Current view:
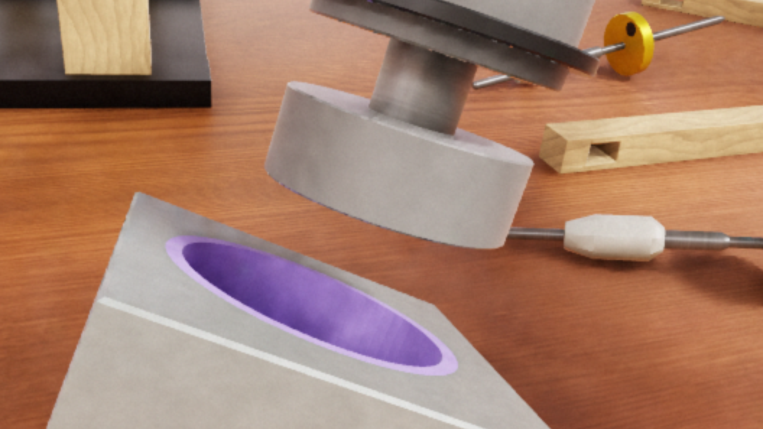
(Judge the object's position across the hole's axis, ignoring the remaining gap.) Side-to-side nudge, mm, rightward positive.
-3.8 mm
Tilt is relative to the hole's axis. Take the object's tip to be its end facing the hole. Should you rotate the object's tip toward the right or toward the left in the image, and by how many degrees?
Toward the left, 5°
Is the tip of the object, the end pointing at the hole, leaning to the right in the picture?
Yes
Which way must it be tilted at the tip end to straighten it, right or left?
left
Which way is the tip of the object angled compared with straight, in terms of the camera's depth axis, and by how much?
Away from the camera, 5°
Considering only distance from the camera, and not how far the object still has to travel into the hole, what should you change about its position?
Move it farther from the camera
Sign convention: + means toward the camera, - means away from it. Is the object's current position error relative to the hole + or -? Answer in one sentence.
The error is +.
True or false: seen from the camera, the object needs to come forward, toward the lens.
False
